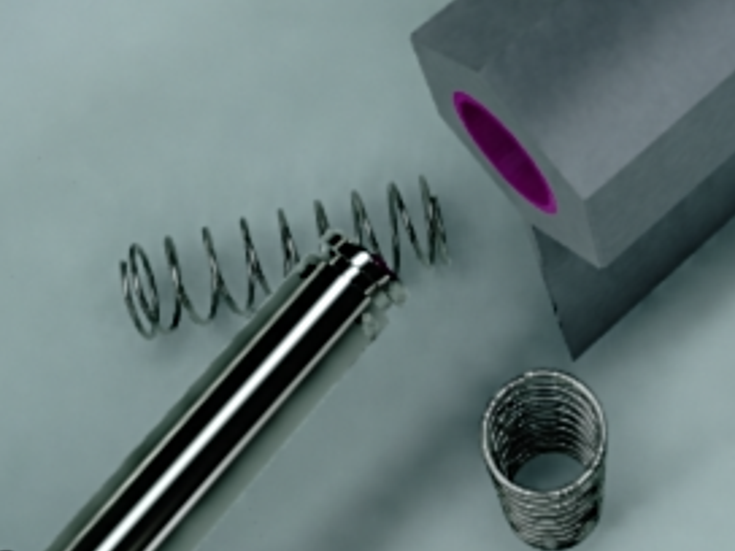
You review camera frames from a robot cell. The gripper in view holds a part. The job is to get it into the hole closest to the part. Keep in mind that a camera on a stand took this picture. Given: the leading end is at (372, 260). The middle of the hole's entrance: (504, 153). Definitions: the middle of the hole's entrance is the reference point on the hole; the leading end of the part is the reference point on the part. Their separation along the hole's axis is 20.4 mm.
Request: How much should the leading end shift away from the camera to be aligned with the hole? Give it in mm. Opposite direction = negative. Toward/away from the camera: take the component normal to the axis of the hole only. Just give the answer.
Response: 3.5
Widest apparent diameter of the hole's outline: 135 px
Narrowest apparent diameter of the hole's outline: 30 px
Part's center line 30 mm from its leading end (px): (184, 476)
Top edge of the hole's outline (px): (461, 101)
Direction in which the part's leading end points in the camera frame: [0.63, -0.72, 0.29]
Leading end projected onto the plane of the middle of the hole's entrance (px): (507, 147)
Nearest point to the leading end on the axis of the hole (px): (371, 264)
